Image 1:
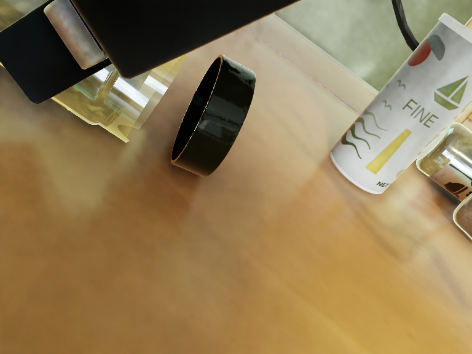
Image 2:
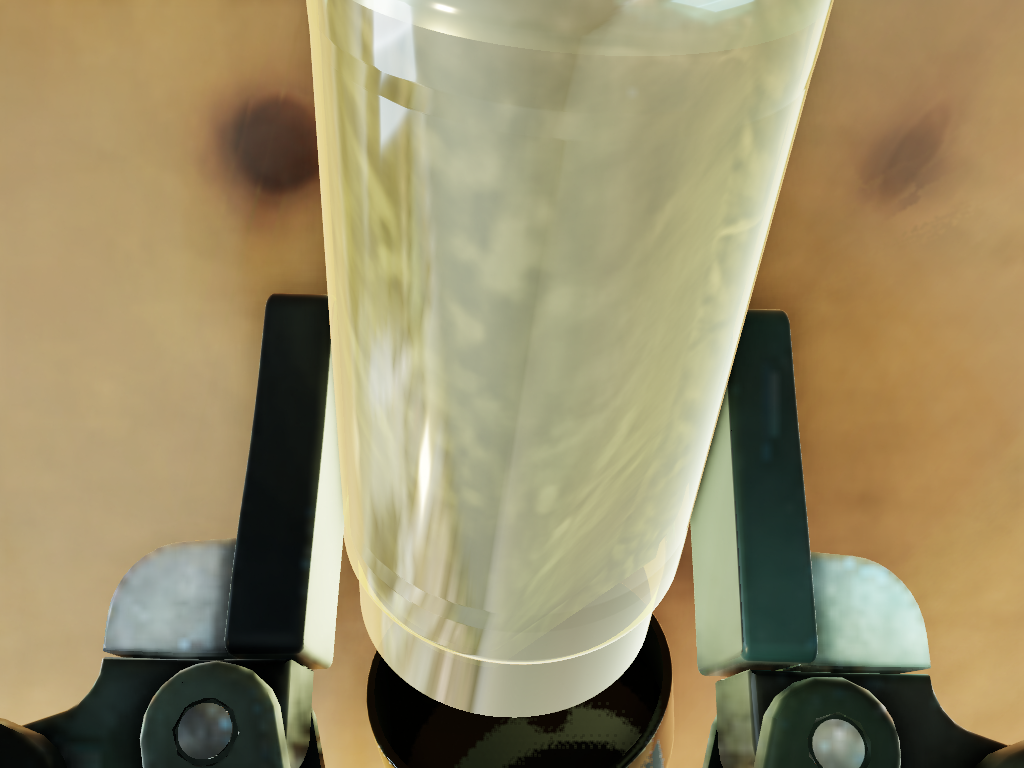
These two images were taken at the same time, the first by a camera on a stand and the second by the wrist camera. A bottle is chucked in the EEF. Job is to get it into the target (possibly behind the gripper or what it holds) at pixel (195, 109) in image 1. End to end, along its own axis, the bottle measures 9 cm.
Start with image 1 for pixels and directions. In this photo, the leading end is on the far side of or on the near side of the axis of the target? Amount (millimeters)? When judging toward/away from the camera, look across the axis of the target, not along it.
far side, 1 mm
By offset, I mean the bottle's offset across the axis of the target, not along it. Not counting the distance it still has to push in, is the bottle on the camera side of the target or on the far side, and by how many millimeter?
On the far side, 1 mm.
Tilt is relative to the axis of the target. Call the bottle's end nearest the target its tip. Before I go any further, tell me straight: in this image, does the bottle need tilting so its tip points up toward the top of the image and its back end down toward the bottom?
Yes
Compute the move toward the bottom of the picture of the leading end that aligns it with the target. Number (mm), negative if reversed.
-2
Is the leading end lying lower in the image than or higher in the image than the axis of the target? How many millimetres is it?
lower, 2 mm
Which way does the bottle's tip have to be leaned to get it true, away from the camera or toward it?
Away
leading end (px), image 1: (157, 97)
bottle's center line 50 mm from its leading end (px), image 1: (33, 11)
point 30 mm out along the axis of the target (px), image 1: (117, 71)
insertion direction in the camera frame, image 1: [0.88, 0.39, 0.29]
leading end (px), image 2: (506, 585)
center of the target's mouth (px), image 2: (517, 667)
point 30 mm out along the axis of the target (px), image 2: (488, 512)
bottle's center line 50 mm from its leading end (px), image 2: (536, 283)
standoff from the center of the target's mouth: 14 mm
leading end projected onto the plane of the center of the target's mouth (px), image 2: (518, 652)
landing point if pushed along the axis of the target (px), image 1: (192, 114)
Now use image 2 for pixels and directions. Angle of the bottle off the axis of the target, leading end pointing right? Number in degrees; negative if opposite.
-10
